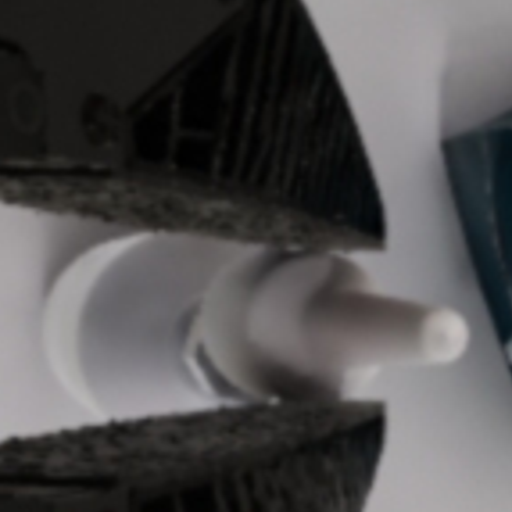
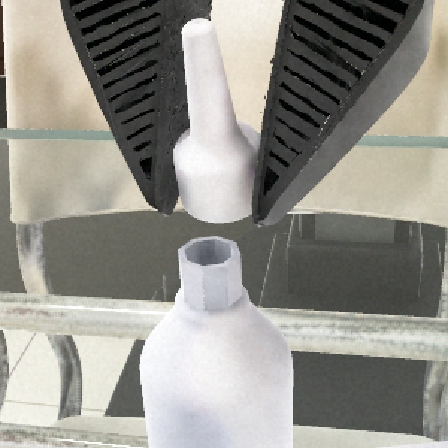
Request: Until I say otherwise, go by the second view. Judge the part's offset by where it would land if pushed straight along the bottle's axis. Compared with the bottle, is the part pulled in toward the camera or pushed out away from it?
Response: Pulled in
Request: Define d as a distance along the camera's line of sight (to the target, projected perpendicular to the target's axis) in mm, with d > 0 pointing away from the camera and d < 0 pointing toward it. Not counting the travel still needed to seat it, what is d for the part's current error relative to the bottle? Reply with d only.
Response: -1.4
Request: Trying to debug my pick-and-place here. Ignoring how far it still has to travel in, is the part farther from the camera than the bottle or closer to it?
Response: Closer
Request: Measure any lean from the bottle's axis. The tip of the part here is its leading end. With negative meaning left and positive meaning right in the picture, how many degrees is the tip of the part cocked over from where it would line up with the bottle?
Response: 5°
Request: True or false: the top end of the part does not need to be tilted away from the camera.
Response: False
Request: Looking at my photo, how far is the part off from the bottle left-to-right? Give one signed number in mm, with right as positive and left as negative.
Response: +4.2 mm
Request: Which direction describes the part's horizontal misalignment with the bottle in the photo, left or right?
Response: Right
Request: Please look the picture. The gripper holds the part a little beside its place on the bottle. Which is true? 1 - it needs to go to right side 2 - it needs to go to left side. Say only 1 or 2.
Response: 2
